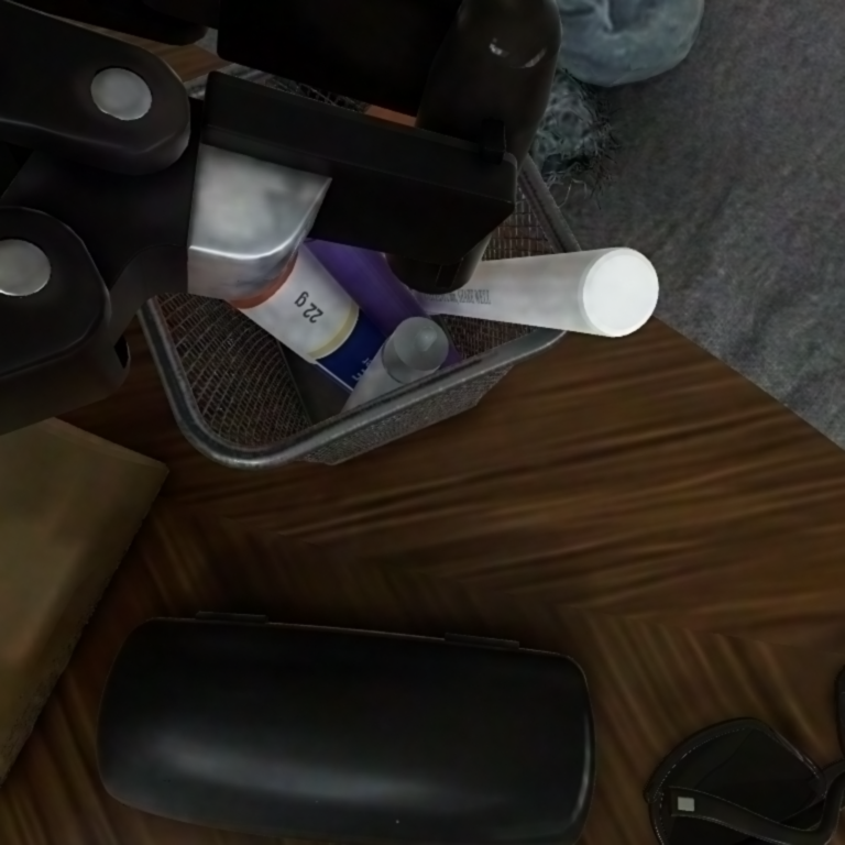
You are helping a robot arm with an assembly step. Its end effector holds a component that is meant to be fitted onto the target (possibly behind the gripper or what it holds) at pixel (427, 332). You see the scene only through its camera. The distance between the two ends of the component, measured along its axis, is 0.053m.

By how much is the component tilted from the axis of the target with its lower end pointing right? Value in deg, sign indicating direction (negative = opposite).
-11.3
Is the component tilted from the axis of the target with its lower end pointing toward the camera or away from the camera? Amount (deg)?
toward, 0.3°
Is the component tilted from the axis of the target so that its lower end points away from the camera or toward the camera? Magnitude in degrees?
toward, 0.3°
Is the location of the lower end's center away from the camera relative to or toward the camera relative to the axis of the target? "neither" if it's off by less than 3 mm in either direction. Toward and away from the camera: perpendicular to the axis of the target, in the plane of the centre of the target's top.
away
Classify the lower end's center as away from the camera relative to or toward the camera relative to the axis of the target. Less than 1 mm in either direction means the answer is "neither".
away
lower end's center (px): (431, 251)
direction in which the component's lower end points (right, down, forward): [-0.17, 0.24, 0.96]
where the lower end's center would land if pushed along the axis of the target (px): (433, 308)
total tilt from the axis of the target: 11.3°
